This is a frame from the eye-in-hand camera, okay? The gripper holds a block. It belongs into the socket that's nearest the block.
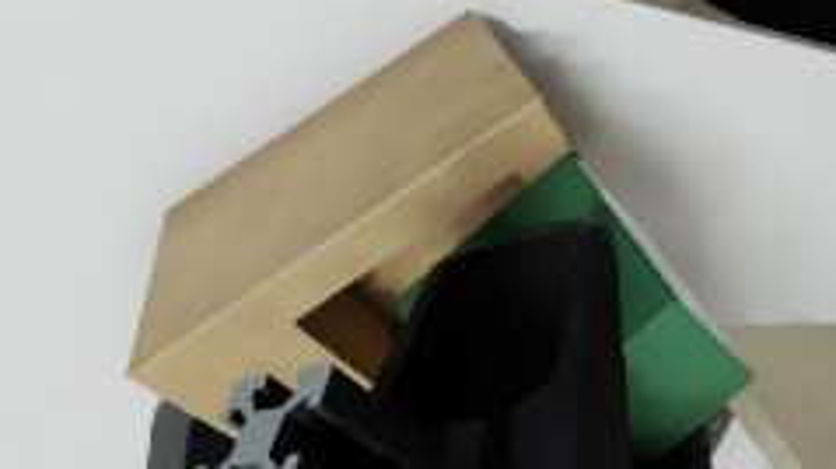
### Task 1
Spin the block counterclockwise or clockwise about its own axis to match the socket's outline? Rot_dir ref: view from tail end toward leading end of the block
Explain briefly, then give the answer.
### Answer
Across its leading end, its midline runs from [445, 328] to [607, 191]
Matched to the socket, that would run from [436, 321] to [613, 200]
So it's rolled about 8° counterclockwise
So: clockwise

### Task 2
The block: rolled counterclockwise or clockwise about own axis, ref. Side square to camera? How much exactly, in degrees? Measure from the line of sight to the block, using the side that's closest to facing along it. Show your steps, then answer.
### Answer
Across its leading end, its midline runs from [445, 328] to [607, 191]
Square to the camera, that would run from [427, 311] to [619, 211]
So it's rolled about 18° counterclockwise
So: counterclockwise, 18°
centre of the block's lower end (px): [525, 260]
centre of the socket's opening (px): [456, 297]
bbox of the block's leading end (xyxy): [395, 148, 641, 356]
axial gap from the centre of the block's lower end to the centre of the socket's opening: 1.2 mm
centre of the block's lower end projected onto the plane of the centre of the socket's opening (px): [523, 256]
